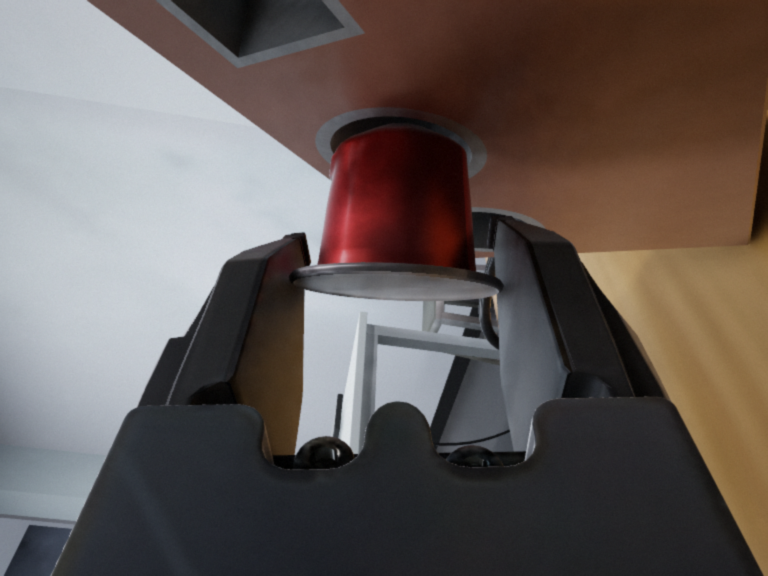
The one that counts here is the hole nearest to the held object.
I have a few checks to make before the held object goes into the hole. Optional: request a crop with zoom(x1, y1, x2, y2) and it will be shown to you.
zoom(210, 0, 600, 390)
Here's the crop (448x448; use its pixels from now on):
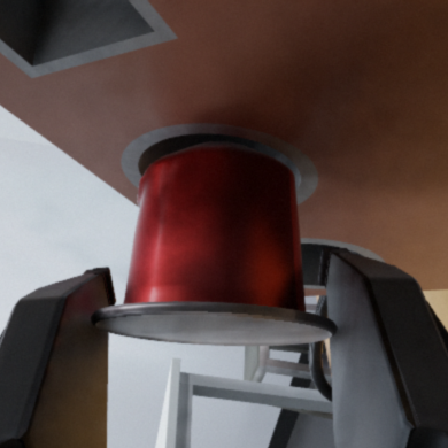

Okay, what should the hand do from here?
Tilt the held object's tail end 4° left and 6° closer to the camera, pivoting on its leading end. Shift the held object 10.9 mm farther from the camera. Then guide it straight in.

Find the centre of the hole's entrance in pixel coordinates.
[218, 176]

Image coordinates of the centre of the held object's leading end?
[220, 155]

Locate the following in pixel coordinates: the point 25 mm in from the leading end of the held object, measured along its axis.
[213, 312]

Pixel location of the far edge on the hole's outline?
[215, 209]

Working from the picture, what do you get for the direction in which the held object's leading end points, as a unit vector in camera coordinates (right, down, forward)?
[0.05, -0.99, 0.13]

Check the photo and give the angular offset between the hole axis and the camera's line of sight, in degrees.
64°

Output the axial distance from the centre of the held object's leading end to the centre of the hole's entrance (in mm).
1.8 mm

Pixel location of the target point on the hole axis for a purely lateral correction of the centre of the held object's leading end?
[217, 186]

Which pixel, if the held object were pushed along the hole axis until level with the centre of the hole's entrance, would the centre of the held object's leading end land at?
[222, 145]

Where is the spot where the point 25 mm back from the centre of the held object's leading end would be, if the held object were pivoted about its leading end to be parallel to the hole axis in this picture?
[203, 307]
